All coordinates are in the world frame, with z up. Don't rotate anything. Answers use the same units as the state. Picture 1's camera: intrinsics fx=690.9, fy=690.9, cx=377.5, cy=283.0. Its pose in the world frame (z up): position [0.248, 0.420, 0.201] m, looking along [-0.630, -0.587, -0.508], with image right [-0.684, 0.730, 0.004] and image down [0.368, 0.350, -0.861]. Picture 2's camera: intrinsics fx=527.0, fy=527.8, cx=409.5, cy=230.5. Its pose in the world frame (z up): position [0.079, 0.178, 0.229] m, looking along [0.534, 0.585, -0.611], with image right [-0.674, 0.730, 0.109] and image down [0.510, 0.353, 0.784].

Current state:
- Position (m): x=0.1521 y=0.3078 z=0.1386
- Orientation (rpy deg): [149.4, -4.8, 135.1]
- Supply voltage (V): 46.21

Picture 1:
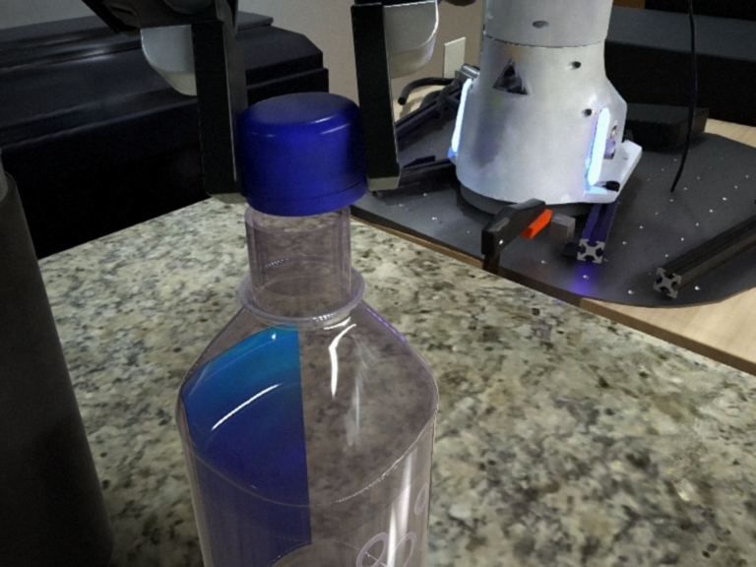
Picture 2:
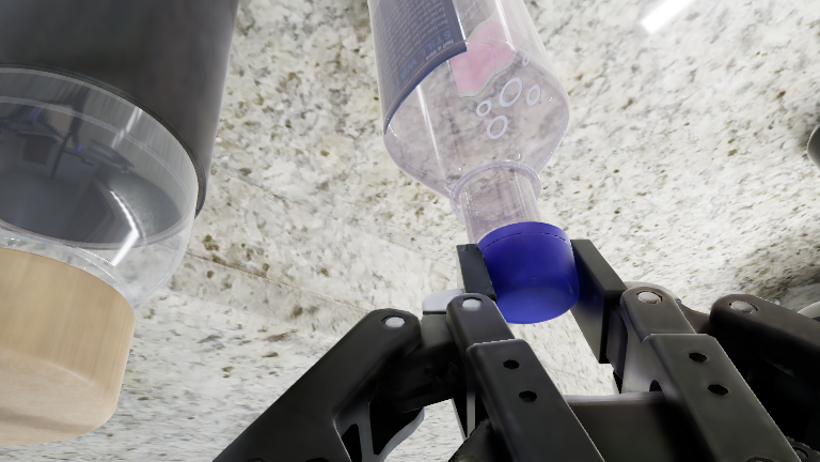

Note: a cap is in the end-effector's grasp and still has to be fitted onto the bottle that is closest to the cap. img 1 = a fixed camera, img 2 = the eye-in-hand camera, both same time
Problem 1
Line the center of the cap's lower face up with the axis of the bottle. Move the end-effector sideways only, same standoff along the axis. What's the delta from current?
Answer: x=0.0036 y=-0.0002 z=0.0000
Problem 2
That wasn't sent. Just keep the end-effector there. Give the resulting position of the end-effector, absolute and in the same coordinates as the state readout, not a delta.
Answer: x=0.1521 y=0.3078 z=0.1386
